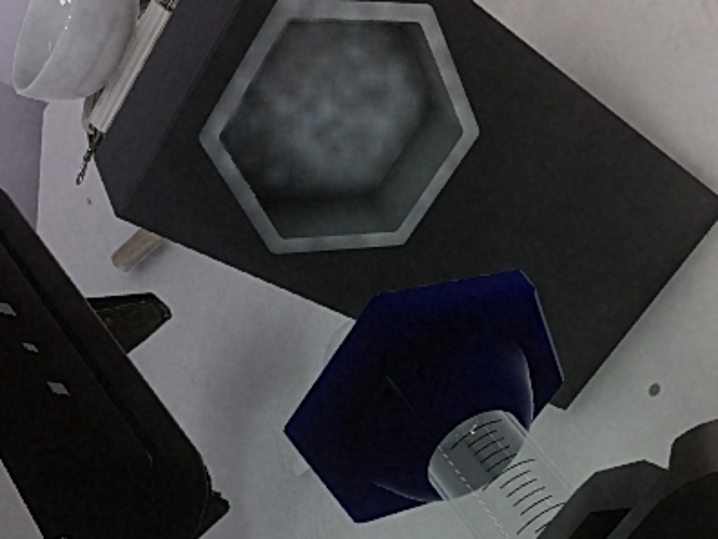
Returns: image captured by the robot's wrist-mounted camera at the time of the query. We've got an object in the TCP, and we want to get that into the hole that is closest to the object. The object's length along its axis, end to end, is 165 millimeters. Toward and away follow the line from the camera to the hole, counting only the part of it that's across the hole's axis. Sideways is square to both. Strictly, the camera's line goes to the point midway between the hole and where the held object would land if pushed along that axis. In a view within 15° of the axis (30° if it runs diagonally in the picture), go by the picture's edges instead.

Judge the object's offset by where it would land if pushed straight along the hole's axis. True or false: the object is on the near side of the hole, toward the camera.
False
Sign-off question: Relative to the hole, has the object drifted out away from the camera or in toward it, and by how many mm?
Out away from the camera, 2.1 mm
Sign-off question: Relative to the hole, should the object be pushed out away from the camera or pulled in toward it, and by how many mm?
In toward the camera, 2.1 mm
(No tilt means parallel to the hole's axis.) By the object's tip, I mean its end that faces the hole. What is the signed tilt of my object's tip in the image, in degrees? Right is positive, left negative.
-3°
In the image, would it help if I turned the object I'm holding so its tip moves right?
Yes
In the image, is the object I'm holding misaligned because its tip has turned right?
No
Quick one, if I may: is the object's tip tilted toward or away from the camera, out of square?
Toward
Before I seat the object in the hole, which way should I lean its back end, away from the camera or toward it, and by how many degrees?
Toward the camera, by 7 degrees.
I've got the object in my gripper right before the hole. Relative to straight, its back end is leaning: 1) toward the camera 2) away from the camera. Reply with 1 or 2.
2
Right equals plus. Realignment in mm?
19.6 mm
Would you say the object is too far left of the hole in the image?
Yes
